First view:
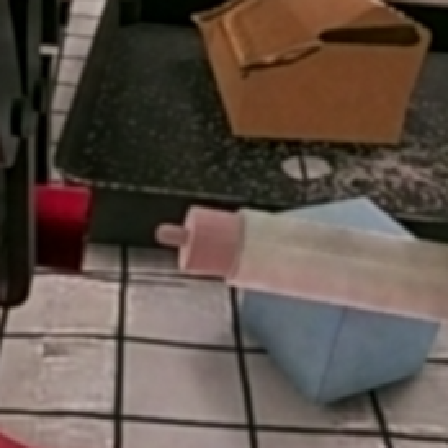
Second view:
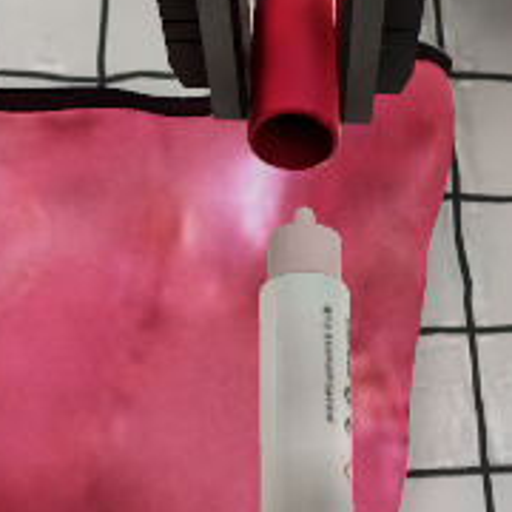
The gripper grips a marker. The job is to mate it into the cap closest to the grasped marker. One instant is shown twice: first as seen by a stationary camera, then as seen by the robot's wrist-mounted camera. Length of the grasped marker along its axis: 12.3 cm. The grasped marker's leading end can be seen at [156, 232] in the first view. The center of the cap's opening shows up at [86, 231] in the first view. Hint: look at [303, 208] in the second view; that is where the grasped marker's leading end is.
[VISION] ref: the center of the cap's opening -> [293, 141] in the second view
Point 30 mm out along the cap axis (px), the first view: [243, 245]
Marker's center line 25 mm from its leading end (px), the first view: [282, 254]
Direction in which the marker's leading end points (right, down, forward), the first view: [-0.98, -0.17, -0.05]
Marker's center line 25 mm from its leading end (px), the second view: [305, 345]
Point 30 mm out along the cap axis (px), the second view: [293, 292]
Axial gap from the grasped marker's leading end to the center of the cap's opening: 13.4 mm
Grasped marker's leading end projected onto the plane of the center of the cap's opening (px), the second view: [303, 142]
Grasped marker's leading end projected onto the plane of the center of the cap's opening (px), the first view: [87, 226]
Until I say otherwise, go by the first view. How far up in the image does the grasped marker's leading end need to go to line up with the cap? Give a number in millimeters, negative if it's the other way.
-1.0
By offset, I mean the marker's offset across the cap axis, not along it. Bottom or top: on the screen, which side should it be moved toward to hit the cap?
bottom
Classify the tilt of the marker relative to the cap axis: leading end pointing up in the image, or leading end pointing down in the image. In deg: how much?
5° up
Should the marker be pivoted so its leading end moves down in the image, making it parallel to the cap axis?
Yes
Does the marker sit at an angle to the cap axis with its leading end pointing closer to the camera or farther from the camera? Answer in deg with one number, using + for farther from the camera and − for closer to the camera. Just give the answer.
-4
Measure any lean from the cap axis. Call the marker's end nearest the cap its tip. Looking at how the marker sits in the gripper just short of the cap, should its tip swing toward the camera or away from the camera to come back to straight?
Its tip should swing 4° away from the camera.
